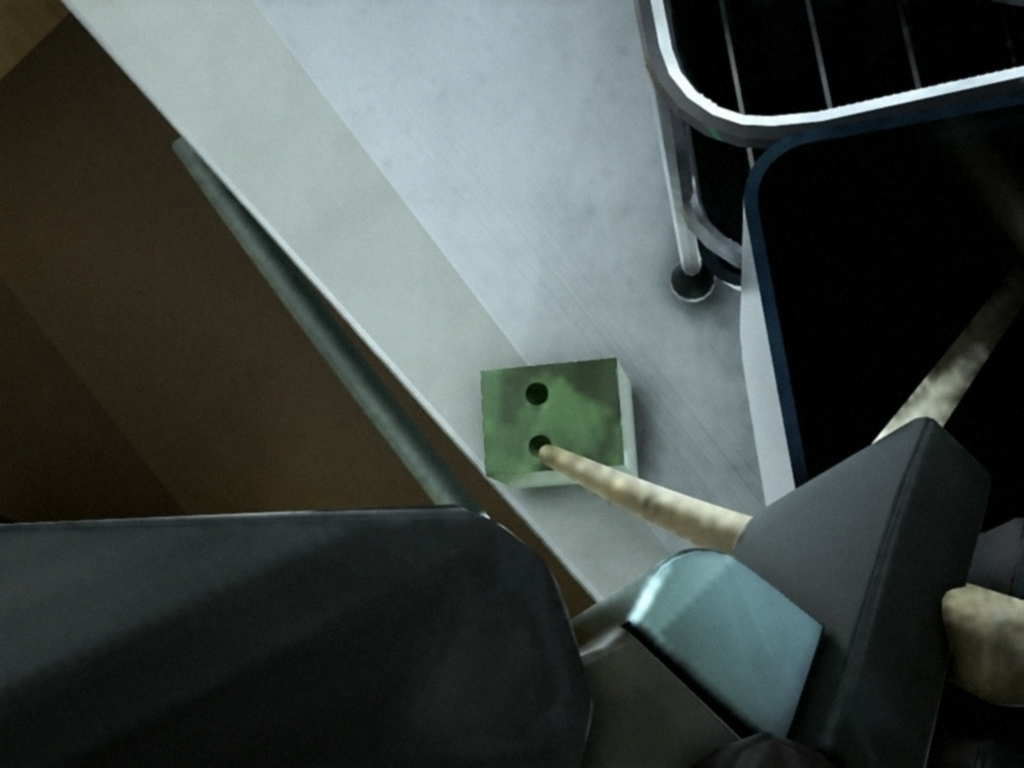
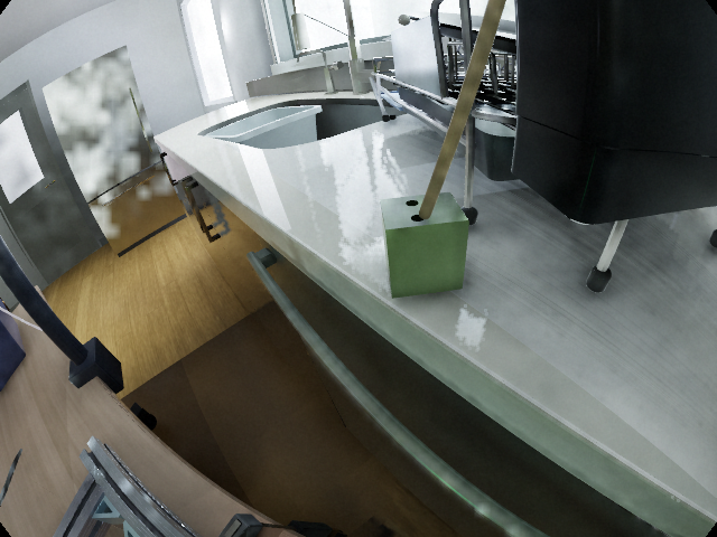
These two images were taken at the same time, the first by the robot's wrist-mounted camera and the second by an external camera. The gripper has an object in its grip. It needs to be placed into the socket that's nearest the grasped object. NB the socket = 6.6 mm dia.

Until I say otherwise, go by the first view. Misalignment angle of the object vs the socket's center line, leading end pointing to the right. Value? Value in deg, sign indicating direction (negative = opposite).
-16.6
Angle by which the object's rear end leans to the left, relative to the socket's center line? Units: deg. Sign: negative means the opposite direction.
-16.6
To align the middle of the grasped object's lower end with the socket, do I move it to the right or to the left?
left
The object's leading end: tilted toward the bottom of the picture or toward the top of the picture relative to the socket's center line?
up
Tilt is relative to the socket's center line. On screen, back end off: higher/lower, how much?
Lower, 9.6°
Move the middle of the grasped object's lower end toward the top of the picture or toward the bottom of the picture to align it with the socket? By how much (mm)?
up, 3 mm
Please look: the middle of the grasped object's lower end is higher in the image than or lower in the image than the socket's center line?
lower
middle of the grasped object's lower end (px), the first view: x=547, y=454
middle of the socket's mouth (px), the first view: x=540, y=446
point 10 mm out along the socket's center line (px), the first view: x=533, y=442
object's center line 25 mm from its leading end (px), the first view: x=559, y=459
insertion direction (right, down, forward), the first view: [0.20, 0.17, 0.96]
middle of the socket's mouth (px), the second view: x=417, y=217
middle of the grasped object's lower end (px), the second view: x=423, y=216
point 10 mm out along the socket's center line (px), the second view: x=417, y=199
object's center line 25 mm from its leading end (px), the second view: x=440, y=171
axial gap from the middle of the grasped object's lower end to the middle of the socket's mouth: 2 mm
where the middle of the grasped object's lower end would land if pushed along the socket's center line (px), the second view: x=423, y=220
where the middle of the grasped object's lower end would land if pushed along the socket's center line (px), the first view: x=548, y=455
